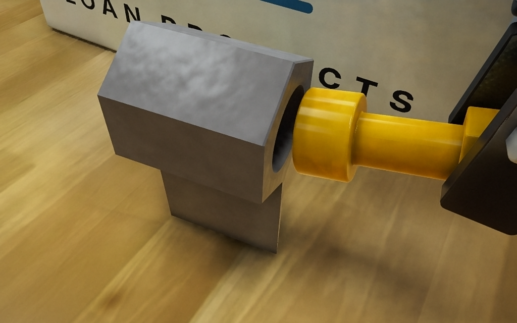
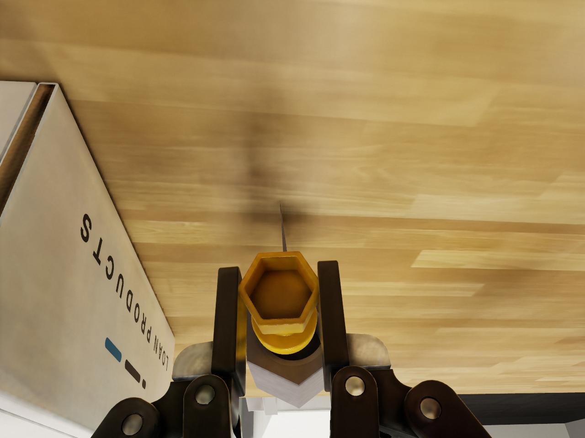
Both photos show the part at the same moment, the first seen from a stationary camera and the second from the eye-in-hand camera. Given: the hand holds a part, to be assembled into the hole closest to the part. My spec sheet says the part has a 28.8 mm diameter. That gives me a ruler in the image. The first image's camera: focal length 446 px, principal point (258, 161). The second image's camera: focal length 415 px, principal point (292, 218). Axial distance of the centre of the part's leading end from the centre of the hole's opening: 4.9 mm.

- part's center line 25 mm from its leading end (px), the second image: (283, 311)
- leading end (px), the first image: (305, 130)
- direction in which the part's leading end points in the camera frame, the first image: [-0.92, -0.17, 0.36]

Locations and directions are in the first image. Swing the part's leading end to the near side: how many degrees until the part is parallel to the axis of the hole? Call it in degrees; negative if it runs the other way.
6

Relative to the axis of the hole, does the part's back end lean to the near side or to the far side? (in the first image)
near side
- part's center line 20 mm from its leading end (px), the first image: (366, 139)
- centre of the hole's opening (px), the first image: (288, 129)

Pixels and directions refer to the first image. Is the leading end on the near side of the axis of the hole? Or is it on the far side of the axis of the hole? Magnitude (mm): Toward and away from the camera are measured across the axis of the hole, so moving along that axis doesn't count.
3.5 mm to the far side

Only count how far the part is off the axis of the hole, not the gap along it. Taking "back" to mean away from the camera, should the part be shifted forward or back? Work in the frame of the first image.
forward
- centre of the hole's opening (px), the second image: (292, 328)

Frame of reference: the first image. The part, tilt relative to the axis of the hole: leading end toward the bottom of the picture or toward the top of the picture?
down
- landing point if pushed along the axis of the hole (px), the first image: (291, 126)
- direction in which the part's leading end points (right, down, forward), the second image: [0.01, 0.41, 0.91]
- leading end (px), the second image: (285, 322)
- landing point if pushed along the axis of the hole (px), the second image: (285, 326)
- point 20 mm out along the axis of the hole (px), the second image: (292, 313)

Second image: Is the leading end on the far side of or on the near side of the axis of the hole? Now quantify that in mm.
1.5 mm to the far side

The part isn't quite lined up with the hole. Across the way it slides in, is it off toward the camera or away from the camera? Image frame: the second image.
away
